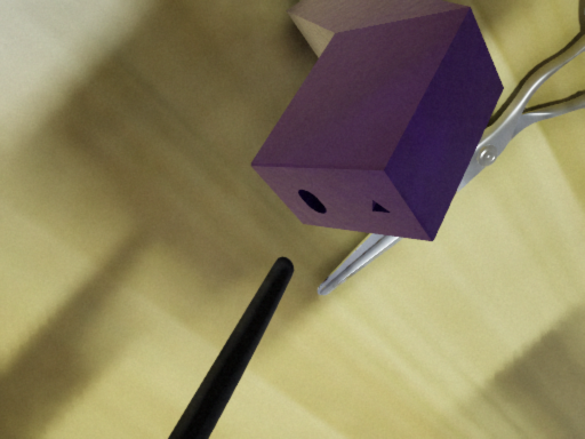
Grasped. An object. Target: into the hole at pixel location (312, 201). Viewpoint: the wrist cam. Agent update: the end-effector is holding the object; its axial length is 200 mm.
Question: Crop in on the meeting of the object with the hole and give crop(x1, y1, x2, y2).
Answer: crop(160, 119, 480, 439)
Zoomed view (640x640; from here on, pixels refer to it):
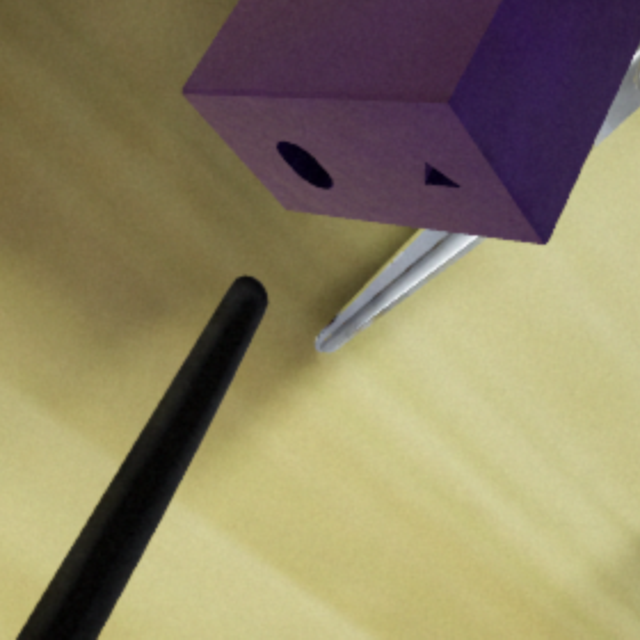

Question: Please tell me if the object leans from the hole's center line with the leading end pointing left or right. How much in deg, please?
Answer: 0 degrees

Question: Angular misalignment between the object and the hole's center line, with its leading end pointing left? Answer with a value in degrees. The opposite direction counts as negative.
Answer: 0

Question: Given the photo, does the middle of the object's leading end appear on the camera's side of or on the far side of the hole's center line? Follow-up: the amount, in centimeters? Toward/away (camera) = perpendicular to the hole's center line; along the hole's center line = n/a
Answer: 0.6 cm to the camera's side

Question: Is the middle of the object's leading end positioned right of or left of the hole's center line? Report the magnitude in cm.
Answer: 0.2 cm right

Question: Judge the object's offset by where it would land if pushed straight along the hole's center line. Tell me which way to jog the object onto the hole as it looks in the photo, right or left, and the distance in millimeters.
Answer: Left, 2 millimeters

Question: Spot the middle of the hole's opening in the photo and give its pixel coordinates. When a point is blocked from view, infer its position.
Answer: (305, 165)

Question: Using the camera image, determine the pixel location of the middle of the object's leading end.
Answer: (257, 281)

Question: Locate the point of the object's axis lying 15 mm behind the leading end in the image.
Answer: (171, 435)

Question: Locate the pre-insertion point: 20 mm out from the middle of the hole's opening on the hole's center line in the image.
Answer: (203, 341)

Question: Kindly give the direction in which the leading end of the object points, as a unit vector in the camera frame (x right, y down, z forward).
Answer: [0.47, -0.81, 0.36]

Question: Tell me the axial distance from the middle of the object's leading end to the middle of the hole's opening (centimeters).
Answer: 1.5

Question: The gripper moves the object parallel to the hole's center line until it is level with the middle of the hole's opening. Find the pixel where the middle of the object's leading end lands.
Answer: (333, 148)

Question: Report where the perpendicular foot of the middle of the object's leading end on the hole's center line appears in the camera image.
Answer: (232, 291)

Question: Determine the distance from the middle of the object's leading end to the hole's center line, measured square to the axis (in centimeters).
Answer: 0.7
